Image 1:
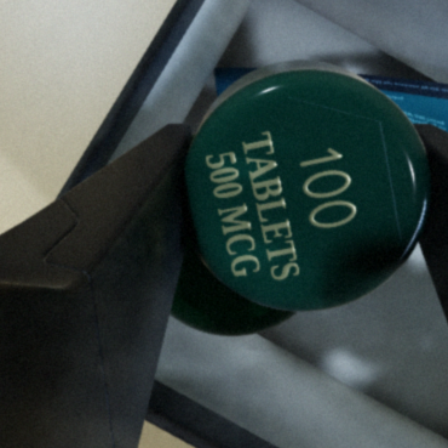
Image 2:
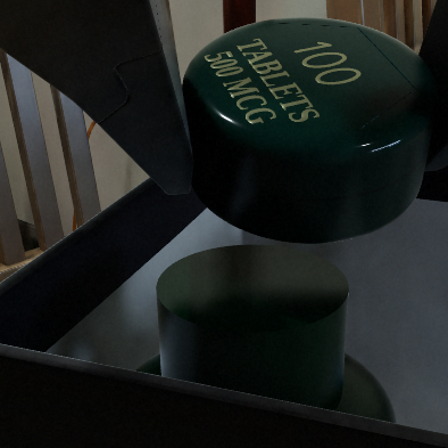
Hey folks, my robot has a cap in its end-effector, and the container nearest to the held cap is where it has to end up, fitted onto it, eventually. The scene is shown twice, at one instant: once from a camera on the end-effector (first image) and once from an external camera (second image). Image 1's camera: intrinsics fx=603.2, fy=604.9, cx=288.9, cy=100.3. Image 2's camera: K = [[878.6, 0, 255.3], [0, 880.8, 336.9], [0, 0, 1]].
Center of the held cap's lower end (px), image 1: (299, 166)
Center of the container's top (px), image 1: (236, 241)
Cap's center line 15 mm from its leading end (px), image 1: (306, 193)
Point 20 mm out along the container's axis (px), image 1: (238, 254)
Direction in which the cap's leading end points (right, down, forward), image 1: [-0.06, -0.18, 0.98]
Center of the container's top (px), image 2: (252, 284)
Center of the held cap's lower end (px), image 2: (304, 168)
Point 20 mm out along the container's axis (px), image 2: (252, 164)
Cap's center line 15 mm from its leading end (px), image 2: (309, 90)
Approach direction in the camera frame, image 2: [0.00, 0.86, 0.50]
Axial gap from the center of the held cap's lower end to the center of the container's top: 14 mm
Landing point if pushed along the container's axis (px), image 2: (302, 242)
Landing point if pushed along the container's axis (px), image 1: (292, 166)
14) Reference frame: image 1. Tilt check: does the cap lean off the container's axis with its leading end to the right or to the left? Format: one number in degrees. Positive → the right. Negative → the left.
+2
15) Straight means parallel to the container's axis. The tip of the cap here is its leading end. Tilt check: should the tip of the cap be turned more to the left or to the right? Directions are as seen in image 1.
left
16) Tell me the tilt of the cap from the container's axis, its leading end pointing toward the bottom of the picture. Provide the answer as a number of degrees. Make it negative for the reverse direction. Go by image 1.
-17
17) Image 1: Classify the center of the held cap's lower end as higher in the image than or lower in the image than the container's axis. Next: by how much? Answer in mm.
Higher, 15 mm
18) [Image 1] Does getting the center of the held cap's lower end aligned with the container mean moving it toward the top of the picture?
No
